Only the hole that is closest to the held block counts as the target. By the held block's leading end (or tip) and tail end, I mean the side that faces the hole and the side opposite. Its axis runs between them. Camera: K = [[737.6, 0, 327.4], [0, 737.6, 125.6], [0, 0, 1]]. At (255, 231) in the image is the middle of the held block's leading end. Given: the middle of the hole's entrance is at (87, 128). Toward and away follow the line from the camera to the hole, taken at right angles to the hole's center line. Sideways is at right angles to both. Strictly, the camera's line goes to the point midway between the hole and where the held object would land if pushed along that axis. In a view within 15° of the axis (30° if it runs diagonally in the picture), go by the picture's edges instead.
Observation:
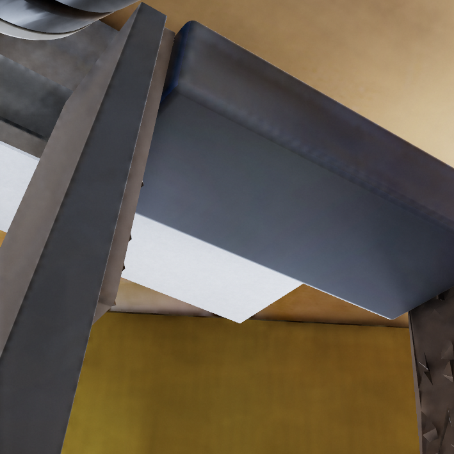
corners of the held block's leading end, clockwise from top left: (97, 124), (388, 259), (392, 323), (76, 193)
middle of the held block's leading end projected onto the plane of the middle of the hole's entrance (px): (172, 293)
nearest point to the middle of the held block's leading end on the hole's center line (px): (156, 50)
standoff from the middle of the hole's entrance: 29.2 mm
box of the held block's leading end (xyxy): [76, 124, 392, 323]

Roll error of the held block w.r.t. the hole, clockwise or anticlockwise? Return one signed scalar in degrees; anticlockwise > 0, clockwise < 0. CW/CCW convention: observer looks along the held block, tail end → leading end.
0

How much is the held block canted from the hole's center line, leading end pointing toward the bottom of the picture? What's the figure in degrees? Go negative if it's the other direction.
1

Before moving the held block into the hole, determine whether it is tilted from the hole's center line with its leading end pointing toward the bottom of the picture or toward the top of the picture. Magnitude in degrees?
down, 1°

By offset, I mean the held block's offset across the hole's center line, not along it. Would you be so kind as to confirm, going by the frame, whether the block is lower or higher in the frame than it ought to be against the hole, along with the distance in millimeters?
Lower, 37.5 mm

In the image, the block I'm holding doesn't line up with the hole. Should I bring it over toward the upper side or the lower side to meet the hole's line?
upper
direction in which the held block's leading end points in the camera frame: [-0.62, 0.52, 0.58]
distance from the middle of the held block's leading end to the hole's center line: 40.1 mm
